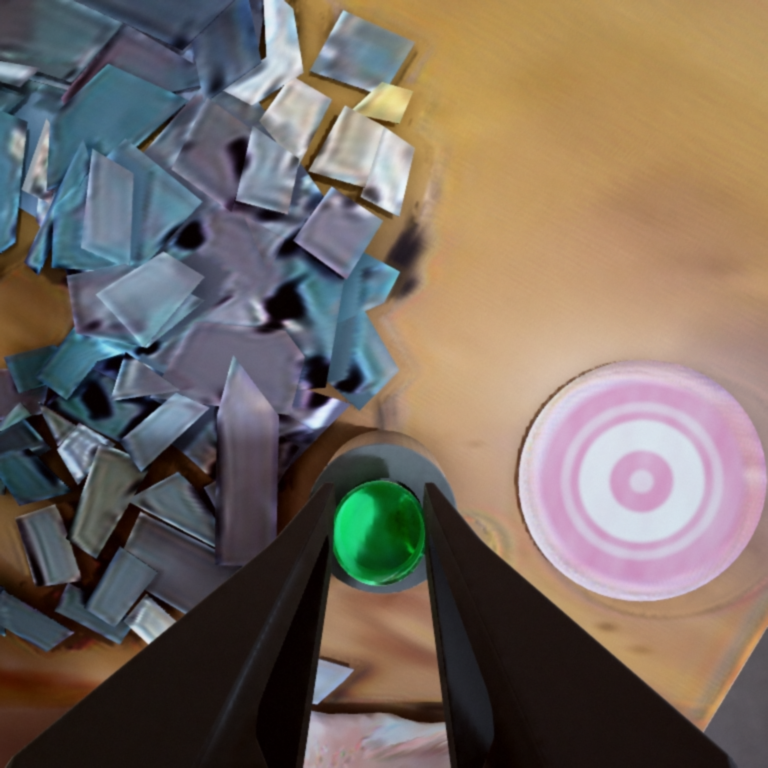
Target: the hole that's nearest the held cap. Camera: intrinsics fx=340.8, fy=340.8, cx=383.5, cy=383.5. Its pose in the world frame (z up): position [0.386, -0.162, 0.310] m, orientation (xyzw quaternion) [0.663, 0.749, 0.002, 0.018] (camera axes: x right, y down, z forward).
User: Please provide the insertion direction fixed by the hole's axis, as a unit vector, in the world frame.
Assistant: [0.00, 0.00, -1.00]

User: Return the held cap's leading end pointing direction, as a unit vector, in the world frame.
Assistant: [0.26, 0.03, -0.97]

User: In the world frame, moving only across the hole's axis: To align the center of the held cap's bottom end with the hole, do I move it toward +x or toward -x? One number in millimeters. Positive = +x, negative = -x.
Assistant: 2.4

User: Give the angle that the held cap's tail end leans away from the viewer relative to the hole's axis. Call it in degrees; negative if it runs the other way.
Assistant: -15.0

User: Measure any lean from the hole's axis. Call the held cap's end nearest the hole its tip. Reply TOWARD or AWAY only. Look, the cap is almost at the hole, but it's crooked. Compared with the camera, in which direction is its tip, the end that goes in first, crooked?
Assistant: AWAY

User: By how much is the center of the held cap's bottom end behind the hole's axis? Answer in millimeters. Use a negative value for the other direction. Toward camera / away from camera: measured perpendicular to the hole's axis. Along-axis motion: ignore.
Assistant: -2.5

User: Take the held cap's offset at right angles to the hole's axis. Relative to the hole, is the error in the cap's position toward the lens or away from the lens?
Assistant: Toward the lens
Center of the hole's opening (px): (381, 519)
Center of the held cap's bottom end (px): (380, 525)
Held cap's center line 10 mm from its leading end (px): (379, 531)
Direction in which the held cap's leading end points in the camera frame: [0.02, 0.23, 0.97]
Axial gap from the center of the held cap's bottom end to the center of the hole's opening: 10.7 mm
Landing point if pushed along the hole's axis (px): (381, 512)
